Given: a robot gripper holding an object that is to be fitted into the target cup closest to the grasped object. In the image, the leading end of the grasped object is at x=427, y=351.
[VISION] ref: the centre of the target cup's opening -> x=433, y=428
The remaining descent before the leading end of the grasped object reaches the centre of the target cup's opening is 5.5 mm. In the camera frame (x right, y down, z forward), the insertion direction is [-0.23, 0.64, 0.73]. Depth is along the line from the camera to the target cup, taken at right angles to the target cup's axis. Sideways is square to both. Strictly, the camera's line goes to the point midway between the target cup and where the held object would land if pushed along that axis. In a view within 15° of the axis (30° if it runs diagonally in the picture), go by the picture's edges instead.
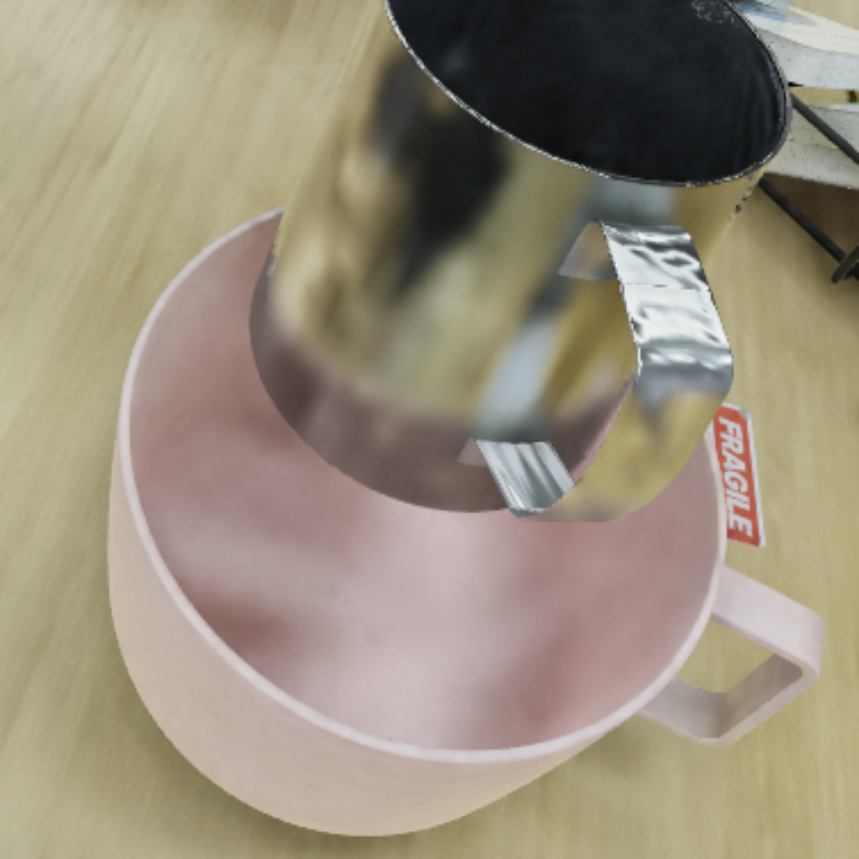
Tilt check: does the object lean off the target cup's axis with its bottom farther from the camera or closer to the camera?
Closer

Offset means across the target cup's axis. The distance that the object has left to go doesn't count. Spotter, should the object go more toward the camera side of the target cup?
Yes

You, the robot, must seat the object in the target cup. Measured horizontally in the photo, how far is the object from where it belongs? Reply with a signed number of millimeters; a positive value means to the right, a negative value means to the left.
-9 mm
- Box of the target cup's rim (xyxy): [131, 199, 715, 749]
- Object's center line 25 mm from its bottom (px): x=466, y=273
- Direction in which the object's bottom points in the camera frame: [-0.25, 0.68, 0.69]
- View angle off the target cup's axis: 35.0°
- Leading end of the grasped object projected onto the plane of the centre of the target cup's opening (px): x=420, y=365
